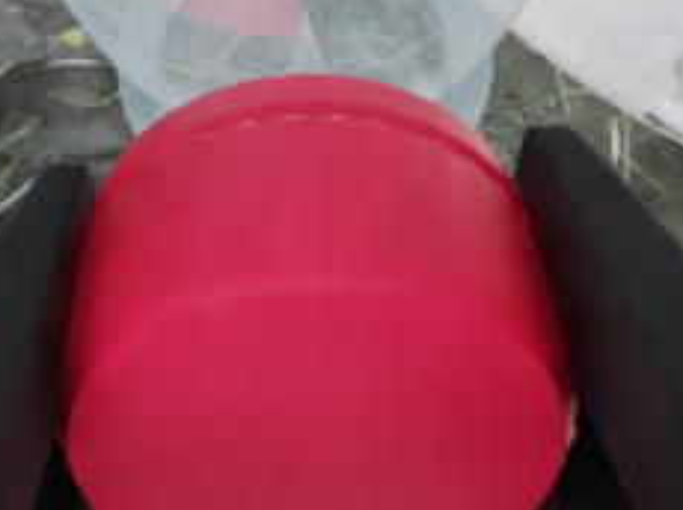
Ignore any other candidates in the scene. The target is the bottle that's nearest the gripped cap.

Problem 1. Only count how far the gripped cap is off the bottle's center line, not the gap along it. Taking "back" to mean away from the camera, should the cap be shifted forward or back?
forward
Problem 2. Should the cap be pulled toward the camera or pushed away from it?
pulled
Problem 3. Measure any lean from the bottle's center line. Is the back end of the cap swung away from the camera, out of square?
No
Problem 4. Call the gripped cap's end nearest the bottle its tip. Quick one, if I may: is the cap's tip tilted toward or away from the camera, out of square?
Away
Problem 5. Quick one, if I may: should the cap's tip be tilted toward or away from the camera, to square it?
Toward
